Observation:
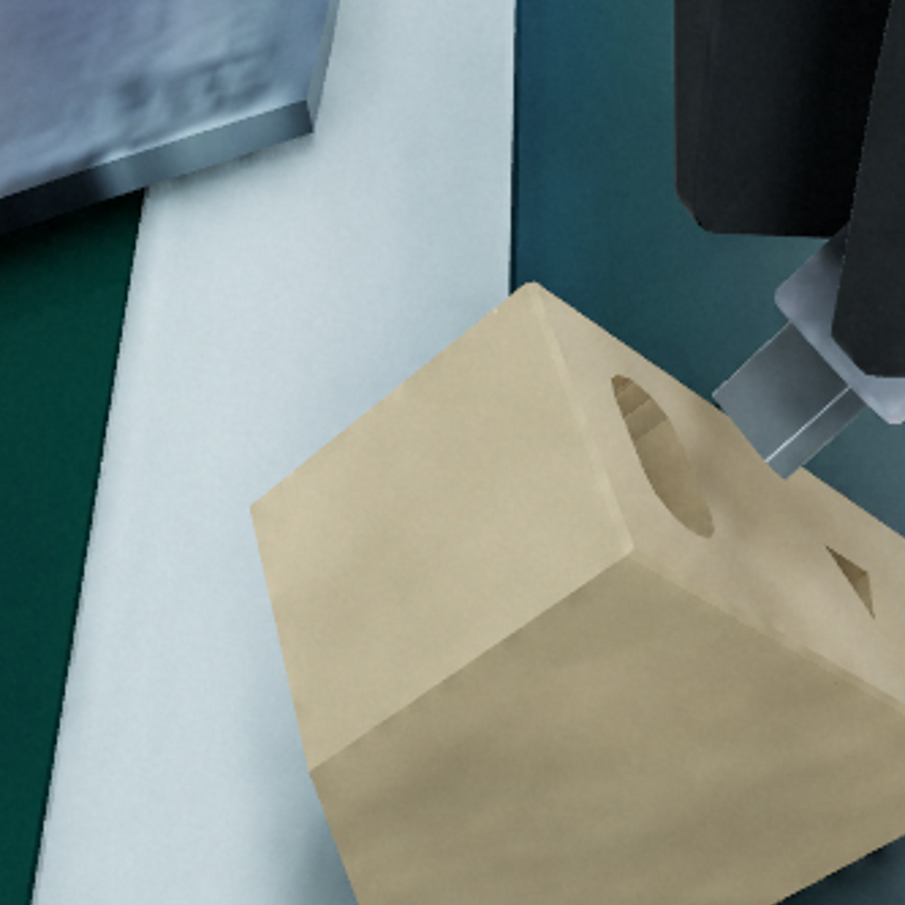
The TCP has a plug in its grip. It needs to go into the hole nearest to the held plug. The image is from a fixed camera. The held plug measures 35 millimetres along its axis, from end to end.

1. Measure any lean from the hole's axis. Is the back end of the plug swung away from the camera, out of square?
Yes
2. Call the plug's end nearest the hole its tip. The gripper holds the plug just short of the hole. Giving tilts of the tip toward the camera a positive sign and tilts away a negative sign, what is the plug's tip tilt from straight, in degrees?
+9°
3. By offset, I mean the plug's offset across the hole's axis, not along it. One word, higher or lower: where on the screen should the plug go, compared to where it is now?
higher
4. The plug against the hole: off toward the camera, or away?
toward the camera
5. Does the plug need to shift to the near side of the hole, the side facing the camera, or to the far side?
far
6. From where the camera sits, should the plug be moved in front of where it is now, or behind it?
behind
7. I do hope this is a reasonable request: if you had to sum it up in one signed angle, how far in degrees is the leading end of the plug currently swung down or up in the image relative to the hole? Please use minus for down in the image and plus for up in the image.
-8°
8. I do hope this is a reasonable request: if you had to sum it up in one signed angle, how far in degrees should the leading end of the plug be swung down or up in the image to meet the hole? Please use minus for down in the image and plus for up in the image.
+8°
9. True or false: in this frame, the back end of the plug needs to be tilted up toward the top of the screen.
False
